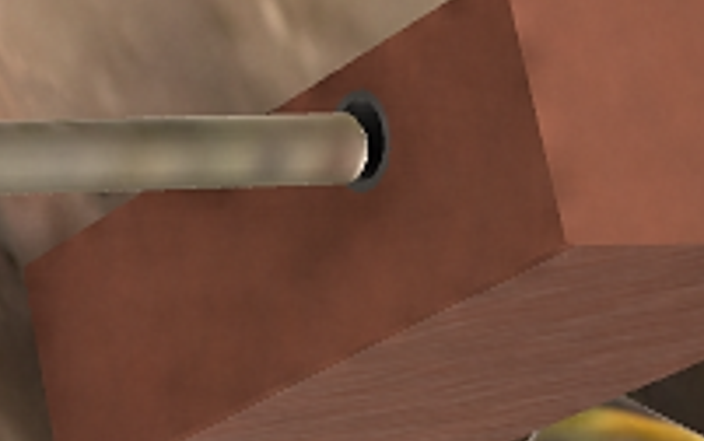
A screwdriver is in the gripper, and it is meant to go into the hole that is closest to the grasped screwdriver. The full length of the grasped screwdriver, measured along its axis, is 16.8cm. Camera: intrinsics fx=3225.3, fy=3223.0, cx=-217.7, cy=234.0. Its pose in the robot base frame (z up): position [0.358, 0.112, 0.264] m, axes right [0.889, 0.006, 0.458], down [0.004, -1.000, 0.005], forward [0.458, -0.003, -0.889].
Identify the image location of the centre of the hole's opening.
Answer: (359, 140)
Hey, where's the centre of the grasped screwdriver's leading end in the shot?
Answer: (353, 148)
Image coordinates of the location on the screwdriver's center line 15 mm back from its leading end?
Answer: (187, 149)
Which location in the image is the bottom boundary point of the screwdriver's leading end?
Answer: (353, 184)
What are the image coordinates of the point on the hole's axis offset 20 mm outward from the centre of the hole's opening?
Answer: (154, 139)
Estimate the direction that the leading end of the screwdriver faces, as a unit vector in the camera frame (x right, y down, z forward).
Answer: [0.92, -0.01, 0.39]
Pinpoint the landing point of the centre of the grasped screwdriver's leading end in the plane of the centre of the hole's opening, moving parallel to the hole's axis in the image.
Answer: (407, 149)
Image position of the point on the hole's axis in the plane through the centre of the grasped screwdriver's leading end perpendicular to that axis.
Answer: (306, 140)
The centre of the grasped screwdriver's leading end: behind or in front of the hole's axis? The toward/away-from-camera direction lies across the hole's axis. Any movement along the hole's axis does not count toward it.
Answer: in front
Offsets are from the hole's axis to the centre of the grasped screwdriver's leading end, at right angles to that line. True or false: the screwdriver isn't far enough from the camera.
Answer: True
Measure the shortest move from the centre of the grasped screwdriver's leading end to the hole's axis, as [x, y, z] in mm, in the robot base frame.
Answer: [0.0, 0.8, -6.1]
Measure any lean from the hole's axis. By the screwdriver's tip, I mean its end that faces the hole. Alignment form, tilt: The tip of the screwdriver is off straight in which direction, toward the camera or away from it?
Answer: The tip is off straight by 4° toward the camera.
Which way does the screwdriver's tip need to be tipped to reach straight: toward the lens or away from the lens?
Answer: Away from the lens, by 4°.
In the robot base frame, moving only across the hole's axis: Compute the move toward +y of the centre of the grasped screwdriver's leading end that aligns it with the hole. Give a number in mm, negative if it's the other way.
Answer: +0.8
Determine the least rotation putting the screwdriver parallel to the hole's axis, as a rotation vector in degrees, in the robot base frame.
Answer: [0, 4, 0]
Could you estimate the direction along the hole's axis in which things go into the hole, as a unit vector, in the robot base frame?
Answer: [1.00, 0.01, 0.00]
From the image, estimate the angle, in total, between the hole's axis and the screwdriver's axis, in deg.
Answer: 4
